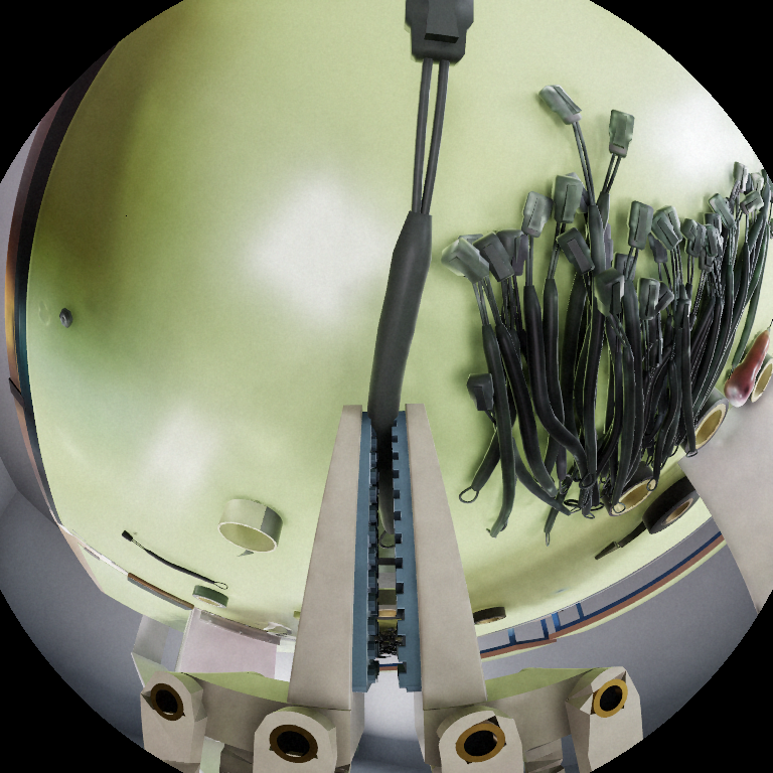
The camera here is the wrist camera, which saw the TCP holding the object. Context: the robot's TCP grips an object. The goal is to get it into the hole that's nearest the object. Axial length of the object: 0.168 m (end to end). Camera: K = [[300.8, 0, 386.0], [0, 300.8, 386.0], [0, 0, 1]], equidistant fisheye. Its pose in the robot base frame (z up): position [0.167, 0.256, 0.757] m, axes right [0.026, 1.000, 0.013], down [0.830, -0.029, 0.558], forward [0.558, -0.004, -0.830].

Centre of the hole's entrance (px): (386, 561)
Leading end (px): (388, 547)
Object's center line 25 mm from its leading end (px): (389, 526)
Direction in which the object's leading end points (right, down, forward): [-0.02, 0.76, 0.64]
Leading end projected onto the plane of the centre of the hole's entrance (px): (387, 549)
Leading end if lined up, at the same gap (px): (387, 559)
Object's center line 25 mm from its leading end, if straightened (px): (390, 520)
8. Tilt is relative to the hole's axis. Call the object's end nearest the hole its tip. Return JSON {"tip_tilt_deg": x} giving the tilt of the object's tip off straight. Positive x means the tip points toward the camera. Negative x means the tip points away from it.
{"tip_tilt_deg": -6.3}
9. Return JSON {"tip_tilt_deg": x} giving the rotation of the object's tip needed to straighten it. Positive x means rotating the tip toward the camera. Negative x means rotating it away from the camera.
{"tip_tilt_deg": 6.3}
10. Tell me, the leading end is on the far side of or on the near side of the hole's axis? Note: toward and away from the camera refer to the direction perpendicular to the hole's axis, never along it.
Far side
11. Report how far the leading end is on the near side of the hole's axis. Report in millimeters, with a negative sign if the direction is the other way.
-6.1
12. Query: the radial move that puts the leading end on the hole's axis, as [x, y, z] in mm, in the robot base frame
[0.0, -0.5, 6.0]
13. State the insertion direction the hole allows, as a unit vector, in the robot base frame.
[1.00, -0.06, 0.00]
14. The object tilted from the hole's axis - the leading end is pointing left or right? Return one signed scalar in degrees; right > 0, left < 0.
0.2
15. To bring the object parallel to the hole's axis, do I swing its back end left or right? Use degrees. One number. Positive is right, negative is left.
0.2
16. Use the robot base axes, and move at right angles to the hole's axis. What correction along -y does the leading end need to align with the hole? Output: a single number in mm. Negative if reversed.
0.5
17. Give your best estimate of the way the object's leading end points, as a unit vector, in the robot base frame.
[0.99, -0.05, -0.11]
